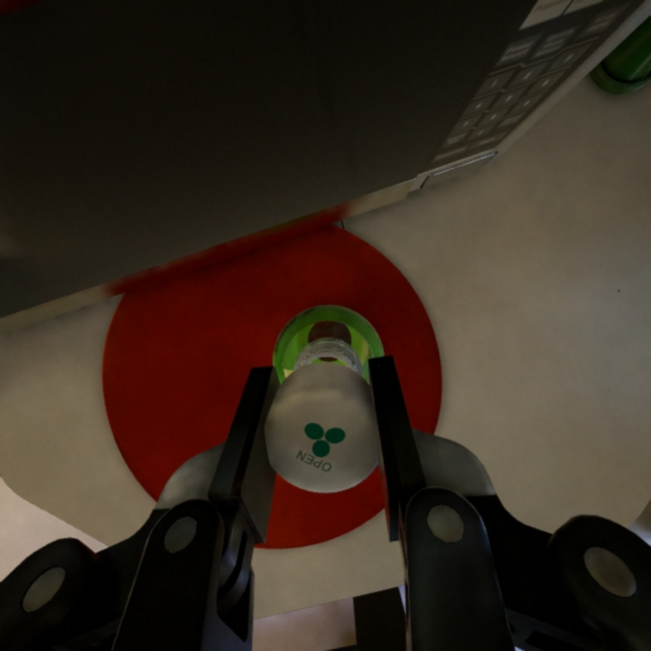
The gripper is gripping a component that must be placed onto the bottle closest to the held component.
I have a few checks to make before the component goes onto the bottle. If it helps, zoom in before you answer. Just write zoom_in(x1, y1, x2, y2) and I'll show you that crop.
zoom_in(240, 300, 440, 500)
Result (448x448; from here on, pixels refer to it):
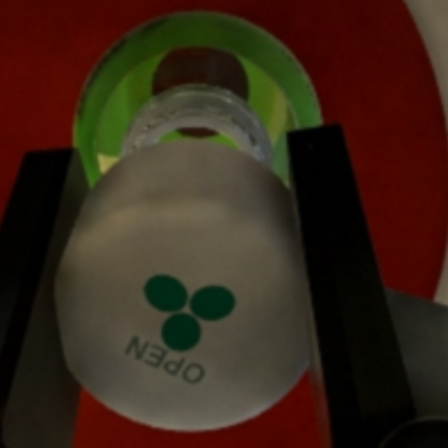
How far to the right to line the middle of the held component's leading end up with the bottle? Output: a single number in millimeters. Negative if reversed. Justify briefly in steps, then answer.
Leading end at [191, 240], bottle at [194, 183]
Gap along the axis ≈ 32.9 mm
Pushed straight on, it lands at [194, 184]
Its miss has a component of 0.6 px to the left
Scale that way ≈ 5.52 px/mm
Offset = 0.6 / 5.52 = 0.1 mm
Final answer: 0.1
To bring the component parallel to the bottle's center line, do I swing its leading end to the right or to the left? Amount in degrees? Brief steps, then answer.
Leading end at [191, 240]
10 mm back along its center line: [187, 285]
If it were straight, that would be at [189, 265]
The difference has a component of 2.5 px to the left
At about 8.48 px/mm, that's 2.5 / 8.48 = 0.3 mm
Its back end leans asin(0.3 / 10) = 2° that way, so its leading end points to the right
Final answer: Left, 2°
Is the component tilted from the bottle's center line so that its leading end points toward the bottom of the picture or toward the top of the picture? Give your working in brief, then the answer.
Leading end at [191, 240]
10 mm back along its center line: [187, 285]
If it were straight, that would be at [189, 265]
The difference has a component of 20.2 px toward the bottom of the picture
At about 8.38 px/mm, that's 20.2 / 8.38 = 2.4 mm
Its back end leans asin(2.4 / 10) = 14° that way, so its leading end points toward the top of the picture
Final answer: Up
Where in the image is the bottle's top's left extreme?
[125, 182]
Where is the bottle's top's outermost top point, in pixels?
[194, 114]
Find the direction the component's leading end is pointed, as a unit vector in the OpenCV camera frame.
[0.05, -0.27, 0.96]
